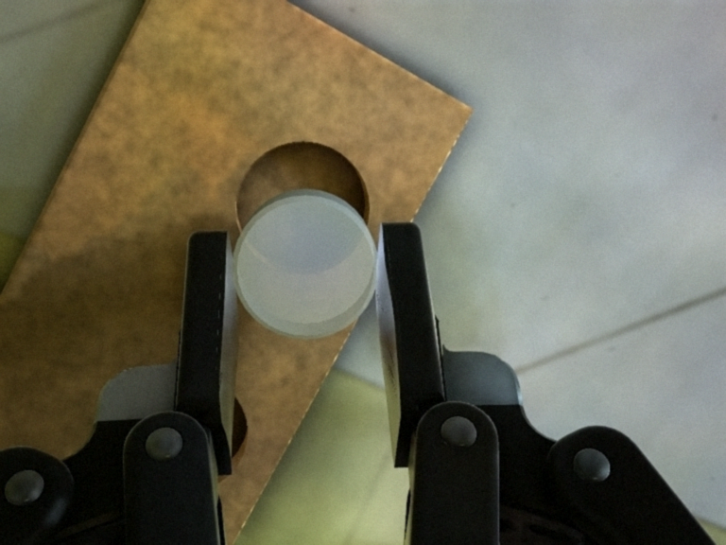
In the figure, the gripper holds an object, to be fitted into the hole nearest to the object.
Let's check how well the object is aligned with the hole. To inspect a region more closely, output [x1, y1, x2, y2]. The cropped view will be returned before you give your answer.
[140, 70, 520, 450]
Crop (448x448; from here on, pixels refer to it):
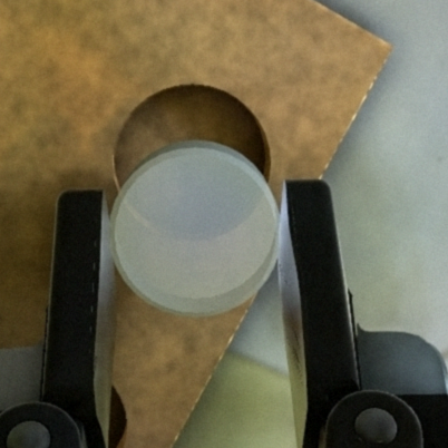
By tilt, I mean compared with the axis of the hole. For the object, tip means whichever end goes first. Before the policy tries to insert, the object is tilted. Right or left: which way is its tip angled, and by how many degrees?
Right, 4 degrees
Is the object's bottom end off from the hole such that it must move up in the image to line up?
Yes
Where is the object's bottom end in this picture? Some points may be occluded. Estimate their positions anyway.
(196, 220)
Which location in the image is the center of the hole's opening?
(192, 163)
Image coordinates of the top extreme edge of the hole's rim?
(191, 84)
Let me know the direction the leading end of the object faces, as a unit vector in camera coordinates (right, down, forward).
[-0.06, -0.19, 0.98]
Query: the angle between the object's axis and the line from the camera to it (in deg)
10
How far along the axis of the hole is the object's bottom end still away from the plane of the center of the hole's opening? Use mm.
Hard to tell from nearly end-on: probably 0 to 17 mm. A look from the side would settle it.
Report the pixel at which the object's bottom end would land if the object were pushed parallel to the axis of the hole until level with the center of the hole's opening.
(192, 210)
